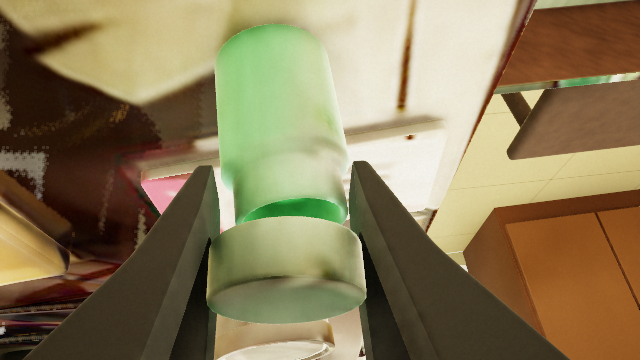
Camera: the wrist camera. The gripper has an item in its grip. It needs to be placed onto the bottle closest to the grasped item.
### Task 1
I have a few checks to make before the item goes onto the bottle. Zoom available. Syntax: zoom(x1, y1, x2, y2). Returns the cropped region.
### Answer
zoom(100, 80, 380, 360)
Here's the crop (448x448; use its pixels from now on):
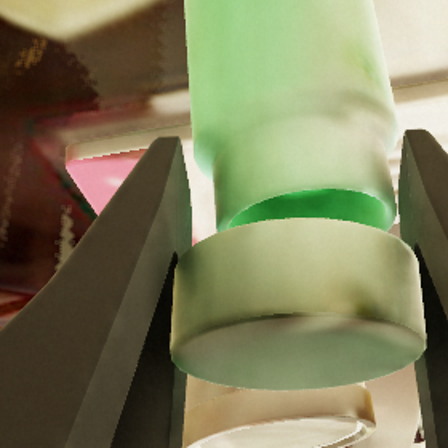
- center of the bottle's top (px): (308, 228)
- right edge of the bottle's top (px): (398, 216)
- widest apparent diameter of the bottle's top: 183 px
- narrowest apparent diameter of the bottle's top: 77 px
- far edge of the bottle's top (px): (312, 263)
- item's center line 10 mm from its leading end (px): (299, 349)
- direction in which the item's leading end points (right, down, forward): [-0.06, -0.86, 0.51]
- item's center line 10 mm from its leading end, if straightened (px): (307, 349)
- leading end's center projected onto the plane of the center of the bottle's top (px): (289, 205)
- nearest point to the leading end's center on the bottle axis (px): (316, 290)
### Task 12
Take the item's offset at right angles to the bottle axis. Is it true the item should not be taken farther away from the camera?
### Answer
No
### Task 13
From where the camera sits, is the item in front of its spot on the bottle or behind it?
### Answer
in front
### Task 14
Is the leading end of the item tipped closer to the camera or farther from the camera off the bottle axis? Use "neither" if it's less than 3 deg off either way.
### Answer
neither
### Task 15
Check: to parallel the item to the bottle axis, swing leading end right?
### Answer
no
